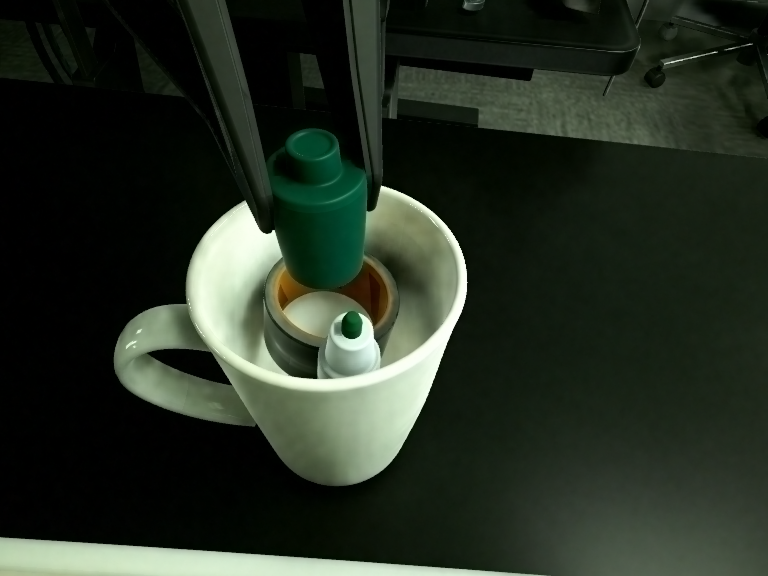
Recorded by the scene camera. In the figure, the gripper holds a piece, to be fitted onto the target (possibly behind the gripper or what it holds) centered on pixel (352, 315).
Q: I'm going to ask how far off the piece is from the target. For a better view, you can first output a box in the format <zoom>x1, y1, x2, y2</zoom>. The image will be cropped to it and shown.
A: <zoom>190, 140, 410, 360</zoom>
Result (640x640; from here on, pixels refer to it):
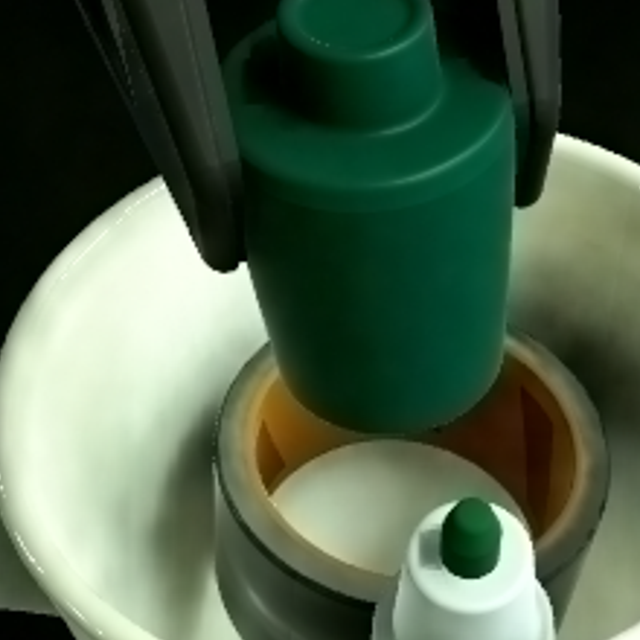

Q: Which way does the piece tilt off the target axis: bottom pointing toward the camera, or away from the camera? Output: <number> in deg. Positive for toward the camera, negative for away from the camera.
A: +0.9

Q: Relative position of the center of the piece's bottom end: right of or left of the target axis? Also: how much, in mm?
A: left, 5.9 mm

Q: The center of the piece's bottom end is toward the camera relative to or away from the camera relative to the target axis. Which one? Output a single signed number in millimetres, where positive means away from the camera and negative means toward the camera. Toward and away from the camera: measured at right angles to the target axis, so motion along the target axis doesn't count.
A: +2.2

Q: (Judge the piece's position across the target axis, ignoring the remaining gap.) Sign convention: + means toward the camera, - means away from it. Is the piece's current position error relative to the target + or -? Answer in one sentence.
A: The error is -.
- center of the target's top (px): [472, 511]
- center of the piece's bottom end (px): [390, 350]
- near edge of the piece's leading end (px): [392, 439]
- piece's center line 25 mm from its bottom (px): [367, 79]
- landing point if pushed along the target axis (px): [400, 492]
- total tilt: 1.2°
